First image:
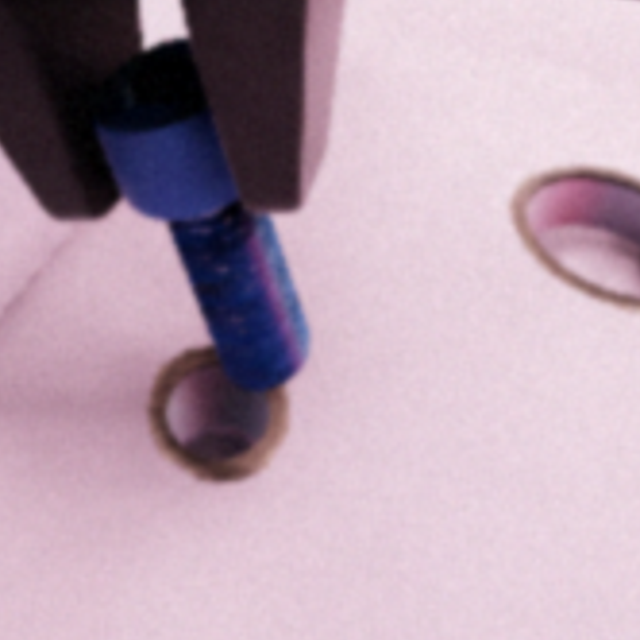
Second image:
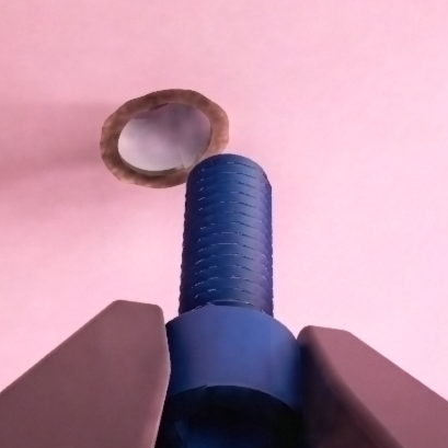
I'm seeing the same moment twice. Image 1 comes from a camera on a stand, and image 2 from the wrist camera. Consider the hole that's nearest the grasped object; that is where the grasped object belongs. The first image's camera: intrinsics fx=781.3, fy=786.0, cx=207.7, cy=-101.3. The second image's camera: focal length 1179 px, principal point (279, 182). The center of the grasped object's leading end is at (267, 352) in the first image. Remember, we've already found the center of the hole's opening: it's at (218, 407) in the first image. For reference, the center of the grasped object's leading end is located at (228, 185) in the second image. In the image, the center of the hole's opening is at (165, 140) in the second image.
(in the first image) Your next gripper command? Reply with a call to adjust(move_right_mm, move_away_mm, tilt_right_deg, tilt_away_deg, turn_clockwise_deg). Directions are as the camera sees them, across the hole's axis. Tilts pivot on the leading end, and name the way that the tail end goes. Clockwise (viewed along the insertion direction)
adjust(-4.4, 0.5, 16, -2, 0)
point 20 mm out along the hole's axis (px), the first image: (213, 232)
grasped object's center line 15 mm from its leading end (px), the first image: (217, 214)
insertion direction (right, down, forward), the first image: [0.03, 0.93, 0.36]
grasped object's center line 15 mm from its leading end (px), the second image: (226, 307)
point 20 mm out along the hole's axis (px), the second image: (216, 292)
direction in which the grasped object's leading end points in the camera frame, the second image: [-0.02, -0.69, 0.73]
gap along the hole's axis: 7 mm
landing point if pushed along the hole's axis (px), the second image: (209, 134)
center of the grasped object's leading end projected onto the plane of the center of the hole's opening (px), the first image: (267, 412)
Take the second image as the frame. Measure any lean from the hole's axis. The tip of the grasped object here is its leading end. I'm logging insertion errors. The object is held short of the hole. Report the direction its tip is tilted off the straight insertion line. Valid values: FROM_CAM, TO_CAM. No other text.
FROM_CAM
